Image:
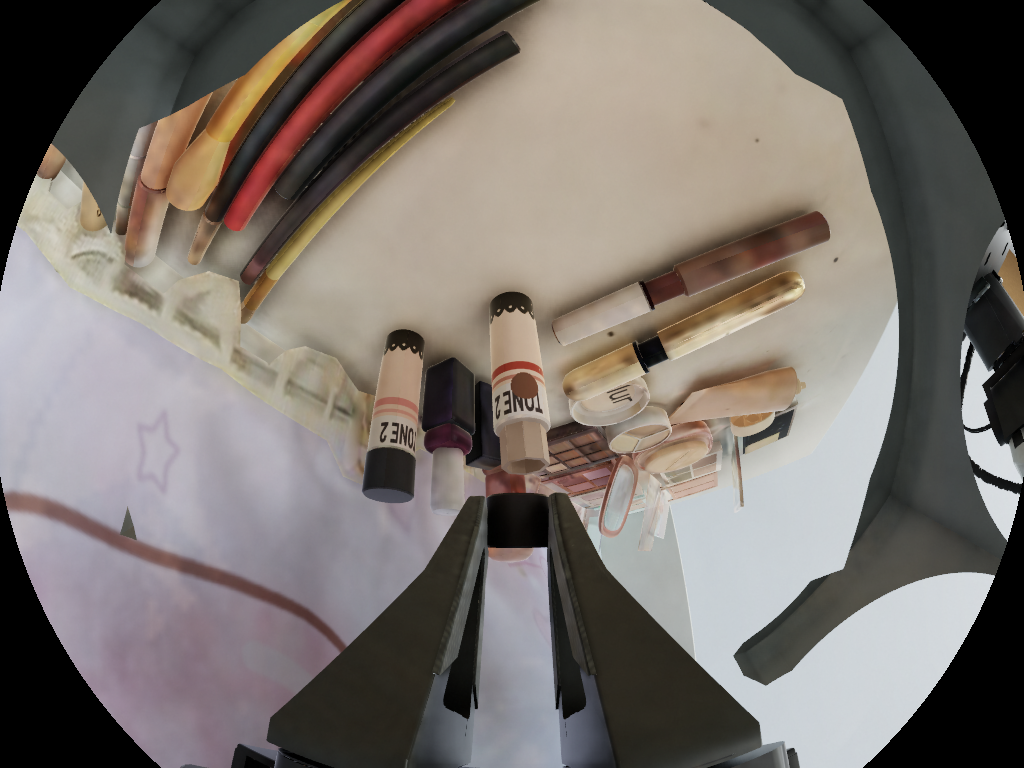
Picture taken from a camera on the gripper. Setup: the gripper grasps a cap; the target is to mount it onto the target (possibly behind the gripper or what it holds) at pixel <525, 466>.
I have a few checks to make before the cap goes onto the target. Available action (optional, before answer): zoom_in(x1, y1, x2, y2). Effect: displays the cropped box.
zoom_in(470, 450, 600, 580)
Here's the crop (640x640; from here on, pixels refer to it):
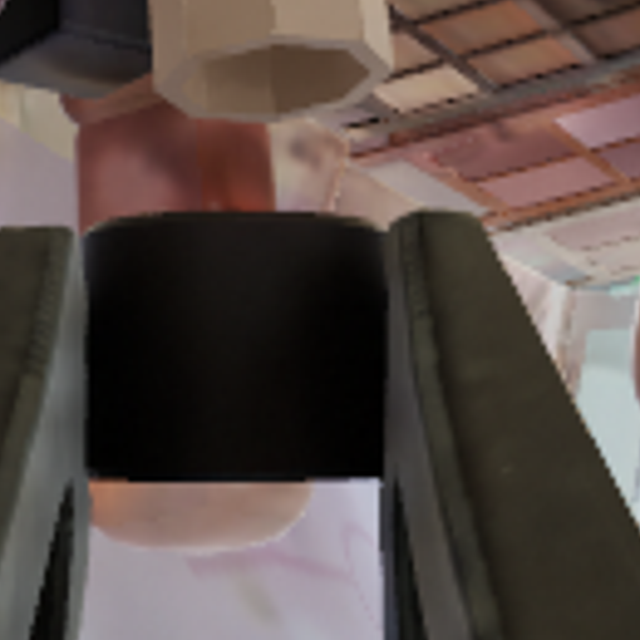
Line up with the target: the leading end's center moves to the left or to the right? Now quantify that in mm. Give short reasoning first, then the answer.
Leading end at (236, 230), target at (275, 81)
Gap along the axis ≈ 9.0 mm
Pushed straight on, it lands at (226, 100)
Its miss has a component of 50.4 px to the left
Scale that way ≈ 15.54 px/mm
Offset = 50.4 / 15.54 = 3.2 mm
Answer: 3.2 mm right
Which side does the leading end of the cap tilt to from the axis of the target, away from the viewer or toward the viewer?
Toward
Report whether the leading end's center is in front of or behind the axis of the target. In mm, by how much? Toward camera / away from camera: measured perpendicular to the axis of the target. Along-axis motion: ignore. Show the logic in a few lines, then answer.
Leading end at (236, 230), target at (275, 81)
Gap along the axis ≈ 9.0 mm
Pushed straight on, it lands at (226, 100)
Its miss has a component of 14.3 px away from the viewer
Scale that way ≈ 5.54 px/mm
Offset = 14.3 / 5.54 = 2.6 mm
Answer: 2.6 mm behind
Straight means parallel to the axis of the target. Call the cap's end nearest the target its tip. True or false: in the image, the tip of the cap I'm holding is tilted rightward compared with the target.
True
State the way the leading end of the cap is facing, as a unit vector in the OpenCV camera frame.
[0.00, -0.90, 0.43]
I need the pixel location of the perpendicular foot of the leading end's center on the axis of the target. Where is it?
(287, 214)
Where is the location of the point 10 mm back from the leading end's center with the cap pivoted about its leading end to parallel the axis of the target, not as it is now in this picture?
(247, 383)
